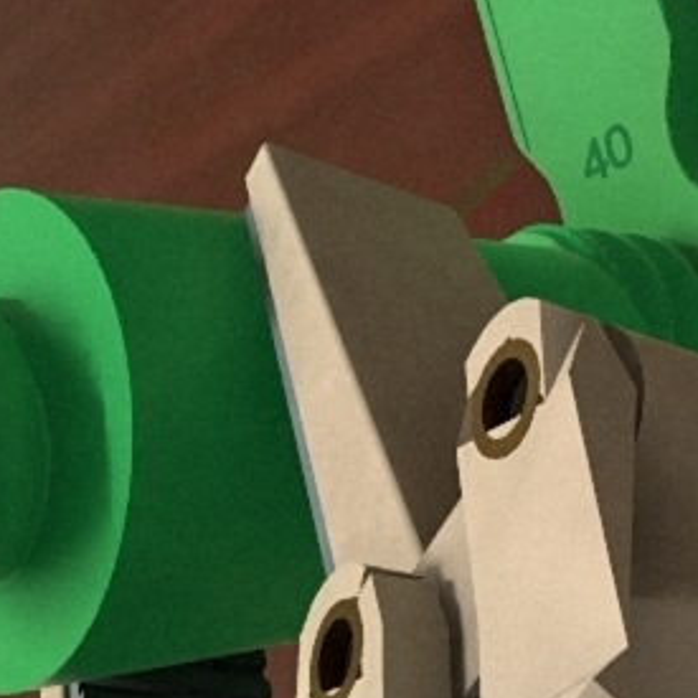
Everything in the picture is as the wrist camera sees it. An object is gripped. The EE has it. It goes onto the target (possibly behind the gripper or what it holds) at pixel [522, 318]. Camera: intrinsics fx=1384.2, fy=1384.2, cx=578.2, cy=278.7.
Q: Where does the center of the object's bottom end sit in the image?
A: [528, 419]

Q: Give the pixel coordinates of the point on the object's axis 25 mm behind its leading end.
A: [371, 424]

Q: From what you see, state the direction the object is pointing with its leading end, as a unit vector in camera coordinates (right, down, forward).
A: [0.64, 0.05, 0.76]

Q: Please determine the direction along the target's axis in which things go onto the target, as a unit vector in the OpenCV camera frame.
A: [0.66, 0.05, 0.75]

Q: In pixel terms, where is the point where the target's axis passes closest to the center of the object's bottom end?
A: [506, 317]

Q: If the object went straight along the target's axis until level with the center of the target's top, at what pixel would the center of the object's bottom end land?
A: [545, 418]

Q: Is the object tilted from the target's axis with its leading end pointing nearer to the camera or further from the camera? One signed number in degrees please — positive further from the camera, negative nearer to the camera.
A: 1

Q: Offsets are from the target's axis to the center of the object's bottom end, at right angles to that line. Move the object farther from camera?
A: Yes

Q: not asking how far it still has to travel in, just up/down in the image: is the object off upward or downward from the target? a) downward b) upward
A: a

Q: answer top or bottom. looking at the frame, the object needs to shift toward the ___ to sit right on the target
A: top
